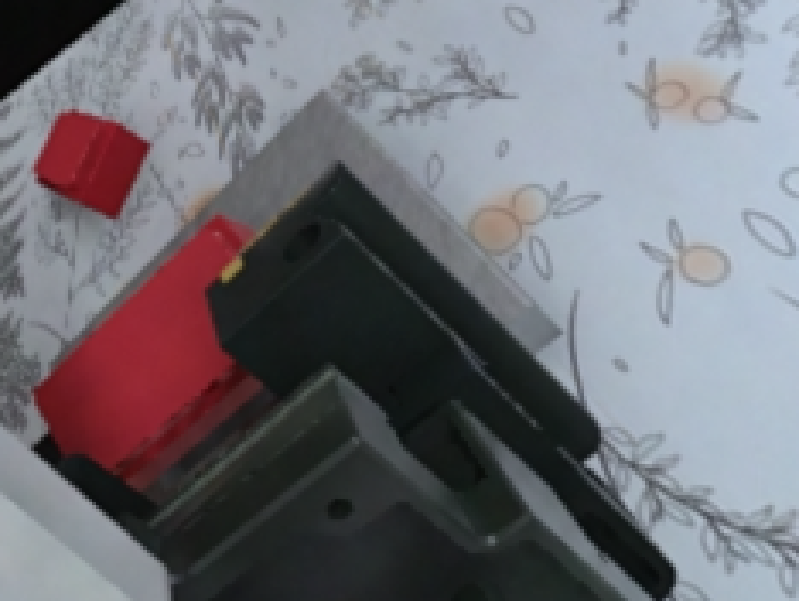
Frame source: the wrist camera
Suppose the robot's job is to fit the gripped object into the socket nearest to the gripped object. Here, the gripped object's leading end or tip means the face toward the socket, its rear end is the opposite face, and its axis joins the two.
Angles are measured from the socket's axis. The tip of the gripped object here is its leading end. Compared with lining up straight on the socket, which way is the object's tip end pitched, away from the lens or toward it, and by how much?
Away from the lens, 16°
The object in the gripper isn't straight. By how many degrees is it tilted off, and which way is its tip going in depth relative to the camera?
16°, tip away from the camera
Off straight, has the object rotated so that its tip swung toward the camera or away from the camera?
Away from the camera
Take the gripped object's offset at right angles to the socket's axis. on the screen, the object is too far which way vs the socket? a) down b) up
a
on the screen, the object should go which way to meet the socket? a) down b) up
b
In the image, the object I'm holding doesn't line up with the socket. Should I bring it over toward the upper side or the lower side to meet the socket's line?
upper
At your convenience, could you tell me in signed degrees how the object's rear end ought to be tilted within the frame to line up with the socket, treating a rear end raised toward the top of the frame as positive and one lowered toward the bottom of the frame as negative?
+8°
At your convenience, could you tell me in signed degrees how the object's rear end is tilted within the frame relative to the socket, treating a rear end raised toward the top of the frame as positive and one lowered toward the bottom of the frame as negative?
-8°
